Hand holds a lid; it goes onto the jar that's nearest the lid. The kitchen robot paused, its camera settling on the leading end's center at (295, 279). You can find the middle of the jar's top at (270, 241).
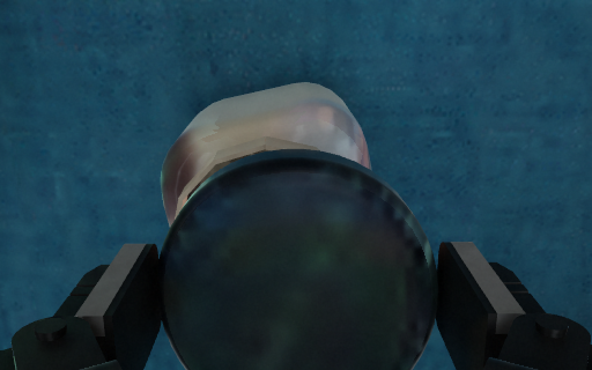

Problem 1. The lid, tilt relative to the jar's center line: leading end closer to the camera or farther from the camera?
Farther

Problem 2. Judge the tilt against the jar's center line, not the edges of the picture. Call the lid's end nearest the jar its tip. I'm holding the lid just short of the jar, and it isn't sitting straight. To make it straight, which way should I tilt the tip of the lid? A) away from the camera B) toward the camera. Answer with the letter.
B

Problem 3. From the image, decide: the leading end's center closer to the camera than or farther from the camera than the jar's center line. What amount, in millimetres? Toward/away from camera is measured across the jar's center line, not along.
5.3 mm closer

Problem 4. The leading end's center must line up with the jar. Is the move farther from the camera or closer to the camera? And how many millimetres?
5.3 mm farther
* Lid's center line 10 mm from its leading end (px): (295, 298)
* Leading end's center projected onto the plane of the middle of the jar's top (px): (295, 227)
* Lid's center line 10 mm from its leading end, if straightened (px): (295, 299)
